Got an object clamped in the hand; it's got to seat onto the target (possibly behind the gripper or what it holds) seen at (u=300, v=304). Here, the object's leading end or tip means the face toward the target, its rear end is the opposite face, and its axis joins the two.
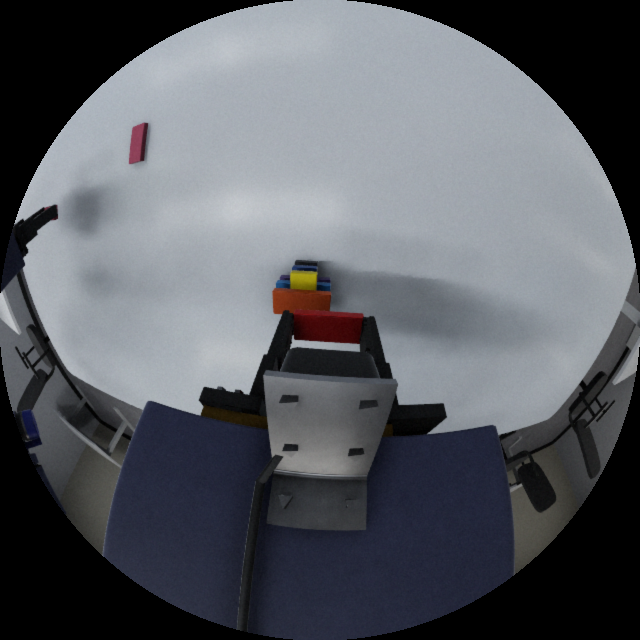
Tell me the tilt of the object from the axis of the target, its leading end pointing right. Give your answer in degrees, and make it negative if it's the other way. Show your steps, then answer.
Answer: Leading end at (328, 324)
10 mm back along its center line: (327, 332)
If it were straight, that would be at (328, 333)
The difference has a component of 0.1 px left
At about 1.66 px/mm, that's 0.1 / 1.66 = 0.1 mm
Its rear end leans asin(0.1 / 10) = 1° that way, so its leading end points right
Answer: 1

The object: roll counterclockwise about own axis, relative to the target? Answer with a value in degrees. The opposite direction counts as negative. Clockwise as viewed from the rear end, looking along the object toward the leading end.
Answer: 1

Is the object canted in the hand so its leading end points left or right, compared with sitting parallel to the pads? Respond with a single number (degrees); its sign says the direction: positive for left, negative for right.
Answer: 0

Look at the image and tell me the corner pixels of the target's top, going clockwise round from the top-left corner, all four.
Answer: (271, 290), (331, 294), (329, 318), (272, 314)

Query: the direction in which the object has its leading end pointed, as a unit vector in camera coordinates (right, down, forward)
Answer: [0.06, -0.51, 0.86]

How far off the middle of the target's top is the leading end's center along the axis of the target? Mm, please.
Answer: 23.8 mm

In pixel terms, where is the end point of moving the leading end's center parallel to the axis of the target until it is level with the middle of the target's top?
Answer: (328, 306)
